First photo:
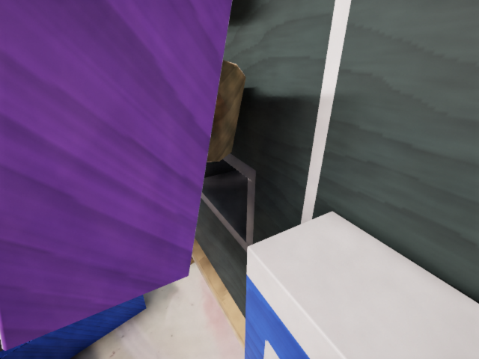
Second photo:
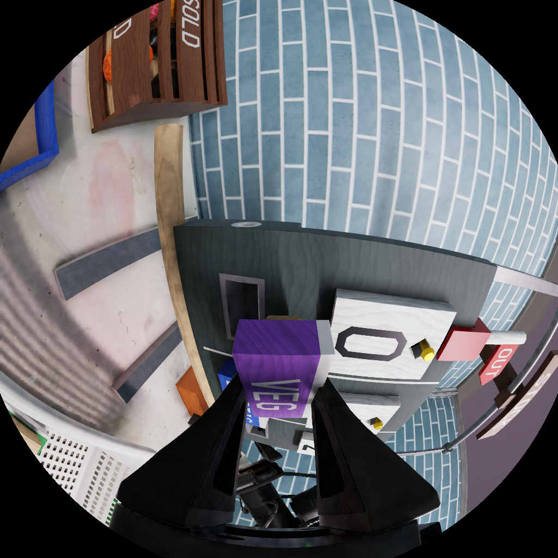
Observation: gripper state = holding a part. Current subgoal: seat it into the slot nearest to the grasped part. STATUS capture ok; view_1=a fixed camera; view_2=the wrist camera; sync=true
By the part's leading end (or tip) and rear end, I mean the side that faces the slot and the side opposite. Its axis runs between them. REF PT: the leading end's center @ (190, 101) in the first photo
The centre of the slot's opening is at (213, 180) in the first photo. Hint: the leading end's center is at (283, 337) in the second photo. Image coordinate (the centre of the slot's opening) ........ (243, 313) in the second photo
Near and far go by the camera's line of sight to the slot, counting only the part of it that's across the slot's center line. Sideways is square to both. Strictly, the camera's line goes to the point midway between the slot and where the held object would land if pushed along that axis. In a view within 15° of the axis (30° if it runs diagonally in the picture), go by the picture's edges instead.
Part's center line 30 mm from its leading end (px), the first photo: (36, 78)
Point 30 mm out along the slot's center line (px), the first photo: (116, 204)
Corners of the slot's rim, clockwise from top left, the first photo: (188, 134), (246, 178), (245, 240), (193, 181)
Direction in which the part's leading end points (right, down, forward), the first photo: [0.73, -0.09, 0.68]
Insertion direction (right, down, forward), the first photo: [0.86, -0.23, 0.45]
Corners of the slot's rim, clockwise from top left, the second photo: (225, 280), (258, 285), (260, 342), (231, 335)
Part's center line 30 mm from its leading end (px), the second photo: (282, 386)
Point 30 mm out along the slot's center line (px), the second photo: (220, 345)
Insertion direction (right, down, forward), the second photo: [0.26, -0.41, 0.88]
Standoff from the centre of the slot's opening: 7.7 mm
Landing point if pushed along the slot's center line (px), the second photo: (286, 329)
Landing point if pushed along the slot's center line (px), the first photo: (218, 99)
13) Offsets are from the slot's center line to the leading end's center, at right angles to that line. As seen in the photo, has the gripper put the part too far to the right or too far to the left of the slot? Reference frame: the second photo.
It has put it too far to the right.
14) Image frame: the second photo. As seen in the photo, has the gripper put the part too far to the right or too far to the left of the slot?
It has put it too far to the right.
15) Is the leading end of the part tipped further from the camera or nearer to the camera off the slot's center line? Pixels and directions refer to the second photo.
Nearer
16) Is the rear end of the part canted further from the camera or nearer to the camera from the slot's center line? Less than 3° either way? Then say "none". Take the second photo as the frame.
Further
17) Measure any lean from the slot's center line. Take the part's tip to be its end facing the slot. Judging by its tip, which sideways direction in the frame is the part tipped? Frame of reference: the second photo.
Left
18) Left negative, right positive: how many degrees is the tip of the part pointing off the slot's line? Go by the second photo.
-17°
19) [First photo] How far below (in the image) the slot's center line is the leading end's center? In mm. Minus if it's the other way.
-23.1
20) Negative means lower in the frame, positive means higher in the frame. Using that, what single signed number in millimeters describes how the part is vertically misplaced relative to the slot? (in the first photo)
+23.1 mm
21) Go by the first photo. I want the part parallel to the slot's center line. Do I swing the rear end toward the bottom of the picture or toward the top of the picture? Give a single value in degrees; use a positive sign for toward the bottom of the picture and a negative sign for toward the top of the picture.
9
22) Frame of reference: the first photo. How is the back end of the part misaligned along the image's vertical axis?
Tilted up
